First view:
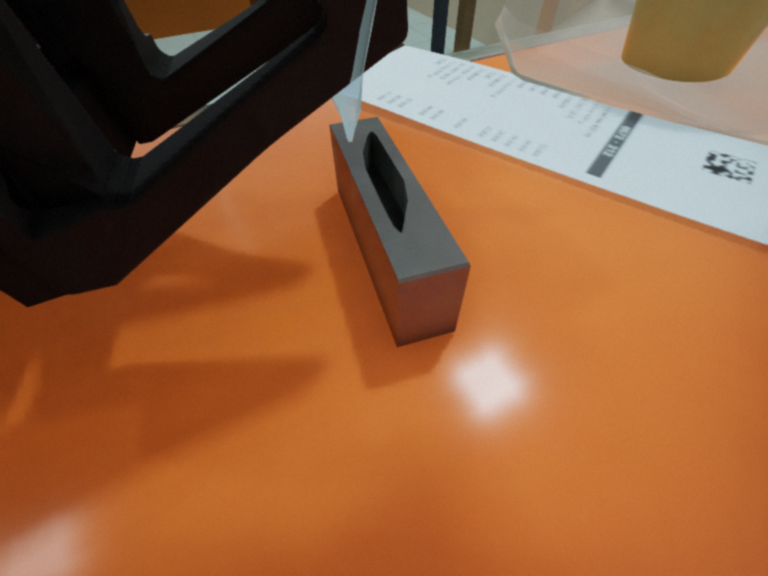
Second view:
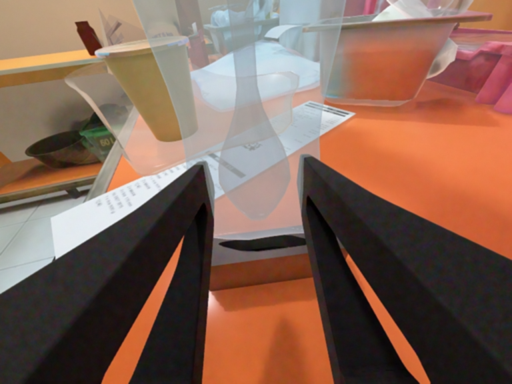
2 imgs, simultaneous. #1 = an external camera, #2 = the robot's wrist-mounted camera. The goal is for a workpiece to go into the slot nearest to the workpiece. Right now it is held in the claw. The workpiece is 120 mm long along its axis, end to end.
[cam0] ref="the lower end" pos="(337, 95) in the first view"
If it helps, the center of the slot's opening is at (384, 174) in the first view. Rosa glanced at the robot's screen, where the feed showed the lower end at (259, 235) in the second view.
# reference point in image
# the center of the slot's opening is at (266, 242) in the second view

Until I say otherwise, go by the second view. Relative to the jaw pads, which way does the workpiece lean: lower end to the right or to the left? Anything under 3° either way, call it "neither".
neither

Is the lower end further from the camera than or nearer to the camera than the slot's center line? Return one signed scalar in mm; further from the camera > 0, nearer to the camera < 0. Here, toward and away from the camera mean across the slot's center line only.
-11

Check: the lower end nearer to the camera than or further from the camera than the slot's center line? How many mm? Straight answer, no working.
nearer, 11 mm

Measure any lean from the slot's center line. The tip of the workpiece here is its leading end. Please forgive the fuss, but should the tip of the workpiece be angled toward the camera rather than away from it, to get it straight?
No

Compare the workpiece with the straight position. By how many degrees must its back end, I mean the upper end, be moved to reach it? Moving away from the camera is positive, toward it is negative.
-12°

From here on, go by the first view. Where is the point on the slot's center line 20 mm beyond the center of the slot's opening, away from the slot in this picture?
(383, 104)

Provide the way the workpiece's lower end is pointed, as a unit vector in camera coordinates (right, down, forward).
[-0.20, 0.65, 0.73]

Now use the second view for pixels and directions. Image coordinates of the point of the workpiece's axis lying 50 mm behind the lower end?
(248, 102)

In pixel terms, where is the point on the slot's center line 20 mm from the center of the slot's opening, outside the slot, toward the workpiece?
(264, 217)

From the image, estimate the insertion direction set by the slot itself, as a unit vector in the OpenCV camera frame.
[0.08, 0.74, 0.67]

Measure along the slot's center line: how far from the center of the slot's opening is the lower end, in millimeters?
22 mm

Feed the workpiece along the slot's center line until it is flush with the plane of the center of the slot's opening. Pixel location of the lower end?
(262, 262)

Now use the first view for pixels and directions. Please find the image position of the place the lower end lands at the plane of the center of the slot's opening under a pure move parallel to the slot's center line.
(345, 174)
